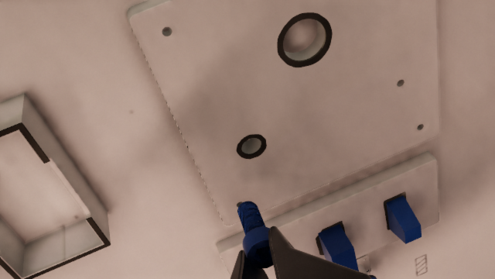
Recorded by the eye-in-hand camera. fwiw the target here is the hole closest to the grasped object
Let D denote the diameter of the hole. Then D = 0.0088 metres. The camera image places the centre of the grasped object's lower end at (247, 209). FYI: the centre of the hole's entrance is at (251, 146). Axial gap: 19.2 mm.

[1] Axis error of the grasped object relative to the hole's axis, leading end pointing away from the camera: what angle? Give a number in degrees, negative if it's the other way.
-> 10.1

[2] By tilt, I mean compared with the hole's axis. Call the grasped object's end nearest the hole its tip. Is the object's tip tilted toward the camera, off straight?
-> No.

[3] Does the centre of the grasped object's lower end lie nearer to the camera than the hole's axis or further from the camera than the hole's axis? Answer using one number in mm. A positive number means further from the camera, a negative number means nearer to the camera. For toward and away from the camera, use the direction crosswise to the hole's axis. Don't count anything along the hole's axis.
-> 12.7

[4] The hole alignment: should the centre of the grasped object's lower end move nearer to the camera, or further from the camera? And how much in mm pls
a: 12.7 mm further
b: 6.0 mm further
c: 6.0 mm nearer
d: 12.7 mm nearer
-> d

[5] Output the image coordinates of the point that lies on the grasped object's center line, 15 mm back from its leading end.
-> (256, 231)

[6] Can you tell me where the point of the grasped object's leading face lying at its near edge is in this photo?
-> (243, 201)

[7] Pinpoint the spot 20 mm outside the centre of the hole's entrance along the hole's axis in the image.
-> (267, 176)

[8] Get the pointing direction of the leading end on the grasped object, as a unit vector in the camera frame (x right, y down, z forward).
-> [-0.22, -0.44, 0.87]

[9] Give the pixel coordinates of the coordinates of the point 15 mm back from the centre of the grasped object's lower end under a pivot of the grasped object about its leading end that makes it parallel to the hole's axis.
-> (259, 236)

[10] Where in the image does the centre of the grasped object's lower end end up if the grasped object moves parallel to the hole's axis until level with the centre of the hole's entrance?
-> (234, 179)
